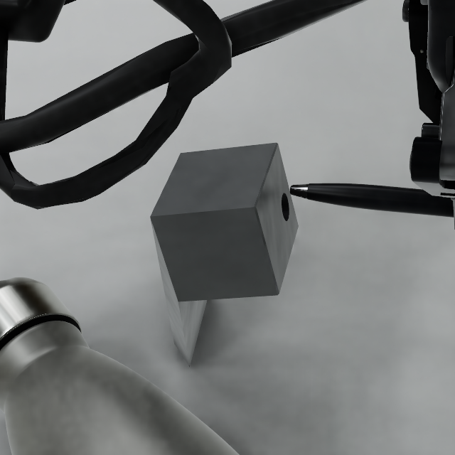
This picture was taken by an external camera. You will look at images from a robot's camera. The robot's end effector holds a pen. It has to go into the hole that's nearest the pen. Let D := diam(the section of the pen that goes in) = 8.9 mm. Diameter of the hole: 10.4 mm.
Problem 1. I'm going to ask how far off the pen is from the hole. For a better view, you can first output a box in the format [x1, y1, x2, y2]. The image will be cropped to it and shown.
[240, 140, 380, 280]
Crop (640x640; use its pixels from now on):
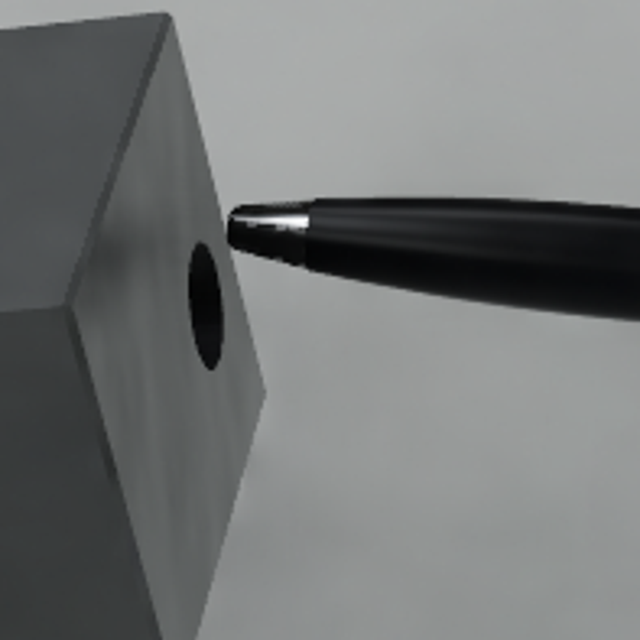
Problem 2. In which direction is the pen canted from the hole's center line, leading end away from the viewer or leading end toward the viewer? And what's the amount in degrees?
0°
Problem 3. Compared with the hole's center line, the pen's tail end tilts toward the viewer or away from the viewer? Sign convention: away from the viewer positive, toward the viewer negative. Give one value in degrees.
0
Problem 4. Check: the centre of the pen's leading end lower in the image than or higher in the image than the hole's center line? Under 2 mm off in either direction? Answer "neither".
Higher
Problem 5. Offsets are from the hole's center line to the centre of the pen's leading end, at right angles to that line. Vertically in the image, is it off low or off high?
High
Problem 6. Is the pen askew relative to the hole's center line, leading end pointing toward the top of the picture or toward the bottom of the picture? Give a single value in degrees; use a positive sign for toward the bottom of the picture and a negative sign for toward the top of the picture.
-11
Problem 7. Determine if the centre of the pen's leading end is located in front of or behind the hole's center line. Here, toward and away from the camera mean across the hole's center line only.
In front
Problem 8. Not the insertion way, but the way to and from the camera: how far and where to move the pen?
3.5 mm farther from the camera
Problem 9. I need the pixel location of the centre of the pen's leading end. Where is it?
(229, 227)
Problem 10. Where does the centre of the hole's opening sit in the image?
(206, 305)
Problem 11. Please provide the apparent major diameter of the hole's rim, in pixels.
129 px
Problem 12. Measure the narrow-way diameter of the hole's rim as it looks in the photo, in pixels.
33 px
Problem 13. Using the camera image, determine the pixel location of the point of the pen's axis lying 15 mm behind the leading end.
(414, 244)
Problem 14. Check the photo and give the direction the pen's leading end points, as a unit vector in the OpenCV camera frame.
[-0.95, -0.10, 0.29]
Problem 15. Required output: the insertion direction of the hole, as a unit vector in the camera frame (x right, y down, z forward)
[-0.95, 0.08, 0.31]
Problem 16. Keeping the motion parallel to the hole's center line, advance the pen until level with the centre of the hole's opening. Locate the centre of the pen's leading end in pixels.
(187, 231)
